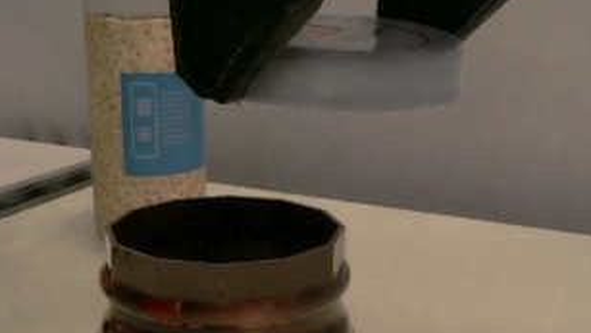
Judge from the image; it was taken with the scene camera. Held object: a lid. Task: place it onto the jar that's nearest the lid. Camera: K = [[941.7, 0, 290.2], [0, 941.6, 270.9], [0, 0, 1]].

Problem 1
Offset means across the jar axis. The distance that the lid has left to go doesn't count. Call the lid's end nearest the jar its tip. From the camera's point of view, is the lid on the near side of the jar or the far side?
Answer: The far side.
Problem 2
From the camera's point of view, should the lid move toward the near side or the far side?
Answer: Toward the near side.
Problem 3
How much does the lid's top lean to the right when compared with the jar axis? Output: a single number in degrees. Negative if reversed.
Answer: 3
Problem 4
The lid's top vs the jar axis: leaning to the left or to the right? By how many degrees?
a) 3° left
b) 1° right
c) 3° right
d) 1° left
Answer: c
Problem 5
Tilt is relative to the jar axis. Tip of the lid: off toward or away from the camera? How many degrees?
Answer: Away, 3°
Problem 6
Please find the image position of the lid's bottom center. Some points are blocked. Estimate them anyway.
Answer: (322, 80)
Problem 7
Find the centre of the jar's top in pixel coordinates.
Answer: (225, 225)
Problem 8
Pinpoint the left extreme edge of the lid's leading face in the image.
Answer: (183, 71)
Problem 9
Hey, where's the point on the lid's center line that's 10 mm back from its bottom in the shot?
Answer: (326, 35)
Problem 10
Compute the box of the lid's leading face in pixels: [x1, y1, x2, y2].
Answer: [183, 55, 461, 114]
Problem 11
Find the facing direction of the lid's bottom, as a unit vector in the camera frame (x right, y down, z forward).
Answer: [-0.07, 0.92, 0.38]
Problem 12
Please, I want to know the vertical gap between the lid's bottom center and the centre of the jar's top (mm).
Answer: 32.9 mm
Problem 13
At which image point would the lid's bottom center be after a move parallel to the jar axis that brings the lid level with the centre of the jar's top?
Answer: (319, 220)
